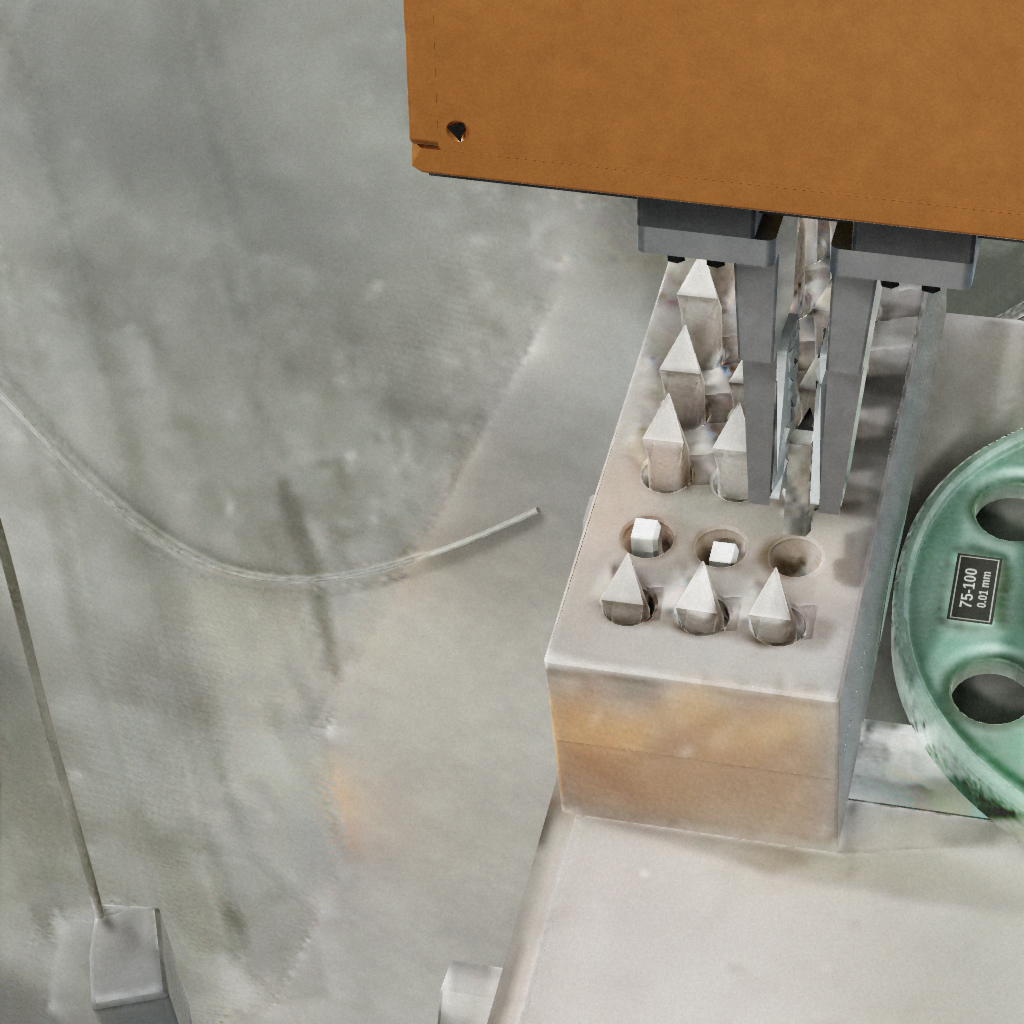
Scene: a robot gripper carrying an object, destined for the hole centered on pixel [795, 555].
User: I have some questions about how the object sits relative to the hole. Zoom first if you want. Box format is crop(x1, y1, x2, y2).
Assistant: crop(690, 420, 980, 710)
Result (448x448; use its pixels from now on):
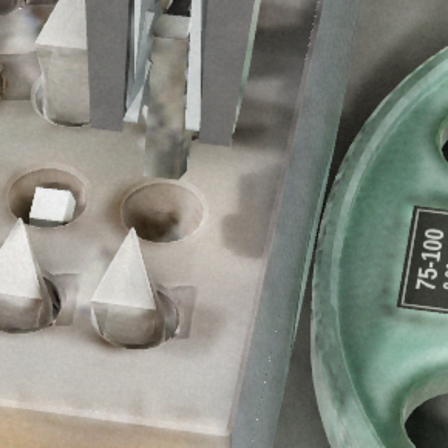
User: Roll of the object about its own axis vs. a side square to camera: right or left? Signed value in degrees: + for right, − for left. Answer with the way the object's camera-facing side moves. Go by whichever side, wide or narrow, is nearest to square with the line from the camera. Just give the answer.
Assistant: -5.0
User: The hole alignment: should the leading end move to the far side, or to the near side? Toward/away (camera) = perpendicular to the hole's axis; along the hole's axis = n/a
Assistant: Far side
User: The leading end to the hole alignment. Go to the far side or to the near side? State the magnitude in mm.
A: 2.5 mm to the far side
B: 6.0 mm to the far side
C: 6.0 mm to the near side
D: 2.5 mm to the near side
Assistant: B
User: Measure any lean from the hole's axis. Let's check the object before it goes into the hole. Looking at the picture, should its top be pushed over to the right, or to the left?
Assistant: Left
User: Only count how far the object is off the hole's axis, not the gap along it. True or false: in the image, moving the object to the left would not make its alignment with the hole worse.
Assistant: True
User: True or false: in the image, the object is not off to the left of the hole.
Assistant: True
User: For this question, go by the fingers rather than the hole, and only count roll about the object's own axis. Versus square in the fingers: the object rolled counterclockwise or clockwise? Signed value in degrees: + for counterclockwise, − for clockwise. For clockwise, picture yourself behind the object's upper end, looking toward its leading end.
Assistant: 1.9
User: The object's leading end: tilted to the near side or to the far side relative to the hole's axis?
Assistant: Near side
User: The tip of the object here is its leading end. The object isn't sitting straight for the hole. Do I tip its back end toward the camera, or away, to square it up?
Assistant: Toward
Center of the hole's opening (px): (162, 209)
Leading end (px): (166, 166)
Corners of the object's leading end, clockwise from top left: (148, 152), (190, 157), (185, 181), (143, 176)
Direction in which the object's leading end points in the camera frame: [0.01, 0.82, 0.57]
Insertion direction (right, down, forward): [0.08, 0.68, 0.73]
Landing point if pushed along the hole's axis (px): (166, 240)
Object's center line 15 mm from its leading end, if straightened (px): (166, 93)
